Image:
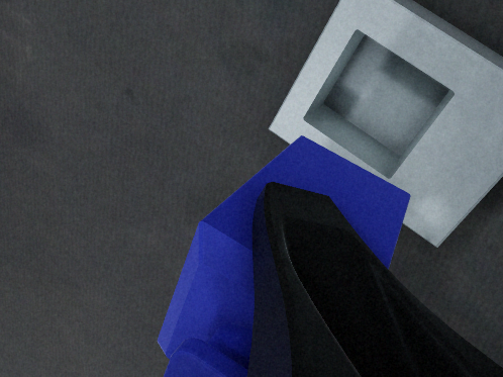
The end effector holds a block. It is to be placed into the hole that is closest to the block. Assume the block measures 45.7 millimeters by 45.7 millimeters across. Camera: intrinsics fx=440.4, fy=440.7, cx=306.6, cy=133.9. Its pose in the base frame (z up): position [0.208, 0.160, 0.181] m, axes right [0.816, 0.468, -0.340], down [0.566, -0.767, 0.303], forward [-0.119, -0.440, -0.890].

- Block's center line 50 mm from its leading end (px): [281, 287]
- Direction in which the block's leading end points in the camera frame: [0.34, -0.30, 0.89]
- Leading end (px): [331, 209]
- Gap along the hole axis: 35 mm
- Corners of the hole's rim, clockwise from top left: [356, 28], [455, 93], [389, 179], [302, 119]
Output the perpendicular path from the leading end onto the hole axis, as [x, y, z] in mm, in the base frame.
[-9.8, 32.2, 0.0]
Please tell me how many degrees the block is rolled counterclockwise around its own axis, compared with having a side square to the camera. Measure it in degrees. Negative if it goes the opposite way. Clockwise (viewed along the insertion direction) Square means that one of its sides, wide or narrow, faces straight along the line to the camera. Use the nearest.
4.7
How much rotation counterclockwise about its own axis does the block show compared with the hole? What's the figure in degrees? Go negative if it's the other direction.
6.9
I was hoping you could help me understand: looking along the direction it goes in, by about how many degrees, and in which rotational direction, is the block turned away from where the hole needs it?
6.9° counterclockwise
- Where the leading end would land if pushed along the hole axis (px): [353, 174]
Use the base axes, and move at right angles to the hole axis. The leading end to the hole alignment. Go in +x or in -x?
-x
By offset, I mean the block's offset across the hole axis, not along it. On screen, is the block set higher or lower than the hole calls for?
lower
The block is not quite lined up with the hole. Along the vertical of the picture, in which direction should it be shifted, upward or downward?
Upward
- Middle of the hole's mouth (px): [373, 107]
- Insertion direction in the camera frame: [0.34, -0.30, 0.89]
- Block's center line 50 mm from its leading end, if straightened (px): [281, 288]
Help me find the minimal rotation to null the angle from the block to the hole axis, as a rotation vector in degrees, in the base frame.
[0, 0, 0]
